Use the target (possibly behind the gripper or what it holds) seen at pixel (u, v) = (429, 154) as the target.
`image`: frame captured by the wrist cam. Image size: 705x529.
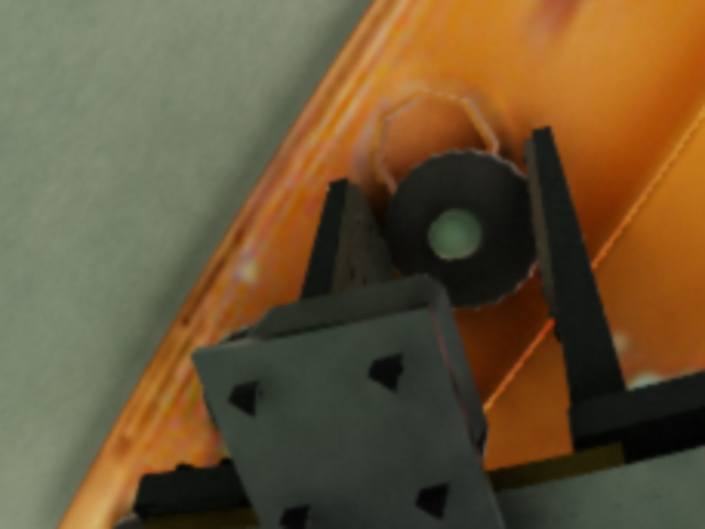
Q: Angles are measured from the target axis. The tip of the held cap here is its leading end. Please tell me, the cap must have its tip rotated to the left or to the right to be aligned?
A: To the right.

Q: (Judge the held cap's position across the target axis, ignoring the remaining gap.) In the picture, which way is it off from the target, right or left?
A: right

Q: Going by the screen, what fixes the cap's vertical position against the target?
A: Bring it higher

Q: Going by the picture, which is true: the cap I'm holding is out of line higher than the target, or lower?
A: lower

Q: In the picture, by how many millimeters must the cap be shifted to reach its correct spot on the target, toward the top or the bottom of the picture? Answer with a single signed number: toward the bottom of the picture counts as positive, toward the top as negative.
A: -16.2 mm

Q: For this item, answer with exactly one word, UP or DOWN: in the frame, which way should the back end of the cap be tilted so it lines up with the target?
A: DOWN
